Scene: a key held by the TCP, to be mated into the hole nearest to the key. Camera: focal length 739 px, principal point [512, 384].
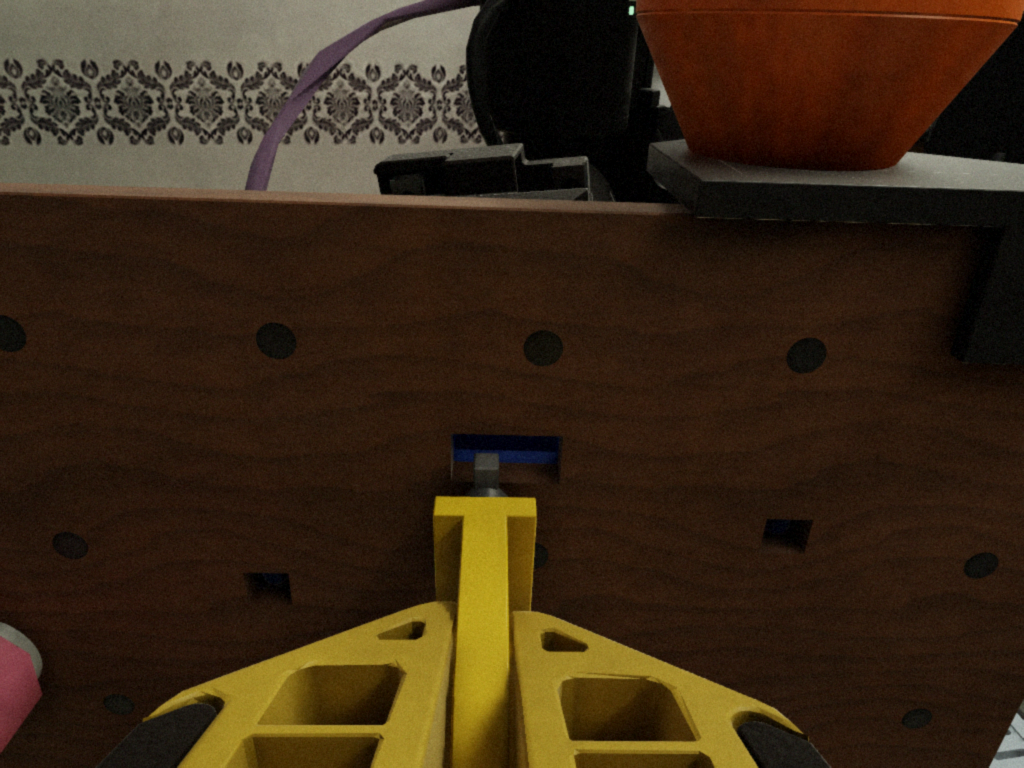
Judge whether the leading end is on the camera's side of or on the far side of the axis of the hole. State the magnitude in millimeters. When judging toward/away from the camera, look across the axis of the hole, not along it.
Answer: far side, 5.3 mm
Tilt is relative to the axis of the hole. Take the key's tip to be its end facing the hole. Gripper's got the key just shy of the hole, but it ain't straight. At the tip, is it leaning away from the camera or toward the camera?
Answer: Toward
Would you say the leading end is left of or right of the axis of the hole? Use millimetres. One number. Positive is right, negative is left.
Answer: -3.2
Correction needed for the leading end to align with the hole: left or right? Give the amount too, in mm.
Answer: right, 3.2 mm
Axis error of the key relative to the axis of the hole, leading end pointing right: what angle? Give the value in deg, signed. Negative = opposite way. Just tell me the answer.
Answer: -1
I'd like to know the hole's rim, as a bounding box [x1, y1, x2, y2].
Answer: [451, 434, 562, 482]
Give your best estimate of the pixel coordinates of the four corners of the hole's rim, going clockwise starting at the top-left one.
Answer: [451, 434], [562, 437], [559, 482], [451, 480]
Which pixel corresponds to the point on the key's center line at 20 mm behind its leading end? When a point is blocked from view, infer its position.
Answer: [483, 584]
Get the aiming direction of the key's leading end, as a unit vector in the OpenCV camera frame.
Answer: [-0.02, -0.54, 0.84]
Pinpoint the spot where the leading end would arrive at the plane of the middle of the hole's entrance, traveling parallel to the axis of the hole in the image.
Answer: [486, 485]
